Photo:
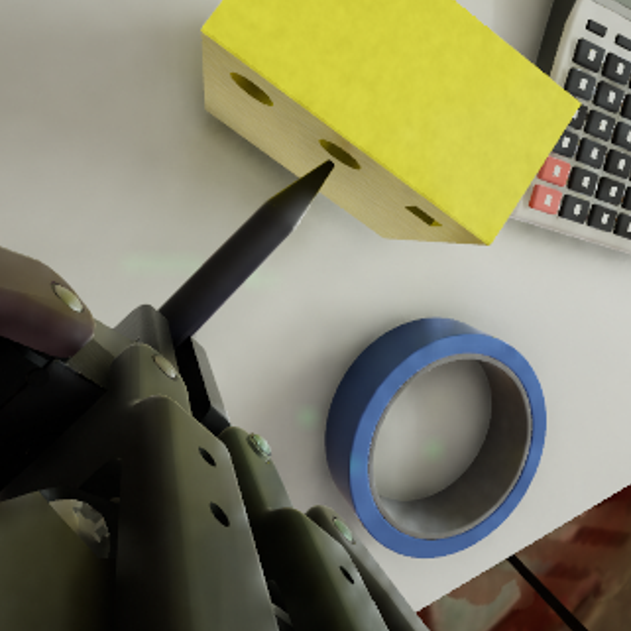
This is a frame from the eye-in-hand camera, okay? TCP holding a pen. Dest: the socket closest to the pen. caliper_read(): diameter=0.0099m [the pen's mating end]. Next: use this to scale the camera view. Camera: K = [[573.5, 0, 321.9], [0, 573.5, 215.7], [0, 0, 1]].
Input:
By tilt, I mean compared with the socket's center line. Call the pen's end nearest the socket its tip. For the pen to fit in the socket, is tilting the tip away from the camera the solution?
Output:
No
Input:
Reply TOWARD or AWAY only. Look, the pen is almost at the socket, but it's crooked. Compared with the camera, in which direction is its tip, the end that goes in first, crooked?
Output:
AWAY
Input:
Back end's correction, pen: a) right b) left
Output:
a
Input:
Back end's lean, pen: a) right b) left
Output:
b
